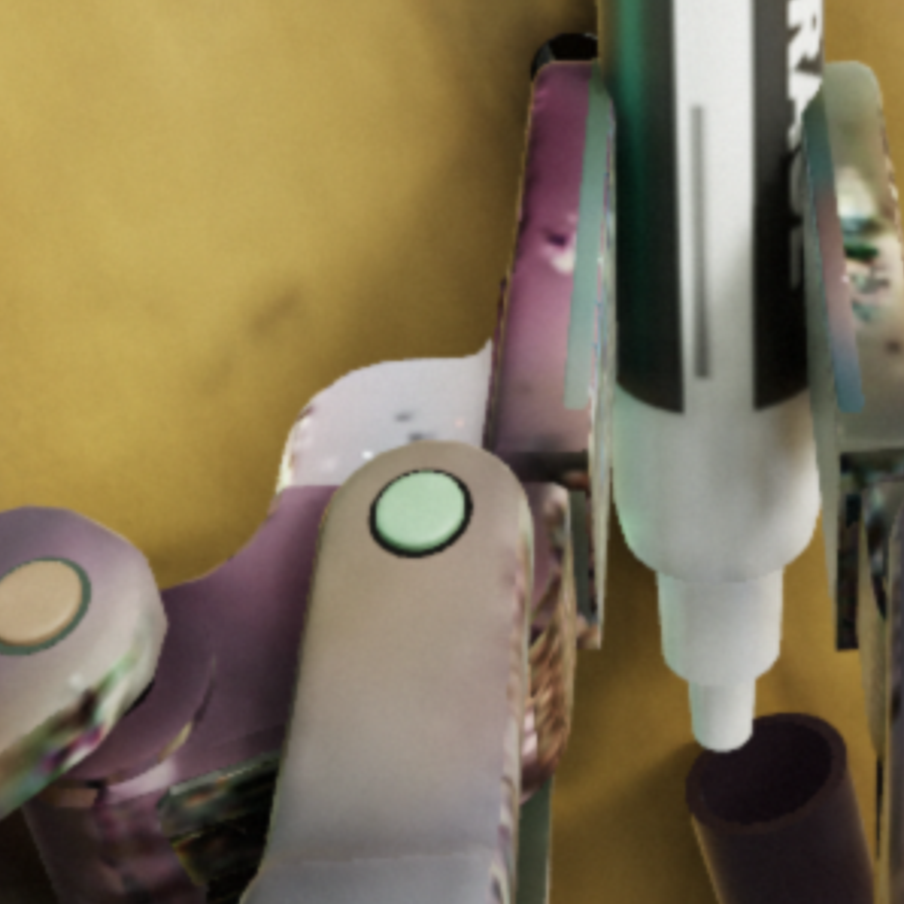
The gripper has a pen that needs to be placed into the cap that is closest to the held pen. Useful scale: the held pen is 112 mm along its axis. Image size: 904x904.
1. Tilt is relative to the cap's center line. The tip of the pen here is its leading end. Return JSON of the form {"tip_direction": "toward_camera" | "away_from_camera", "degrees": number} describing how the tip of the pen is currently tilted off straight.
{"tip_direction": "away_from_camera", "degrees": 6}
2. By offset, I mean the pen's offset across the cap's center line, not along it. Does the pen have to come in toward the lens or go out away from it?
out
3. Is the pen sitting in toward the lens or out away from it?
in
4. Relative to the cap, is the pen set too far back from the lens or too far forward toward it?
Too far forward toward the lens, 0.6 mm.
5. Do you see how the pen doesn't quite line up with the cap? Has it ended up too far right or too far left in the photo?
It's ended up too far left.
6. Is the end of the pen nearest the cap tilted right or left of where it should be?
left
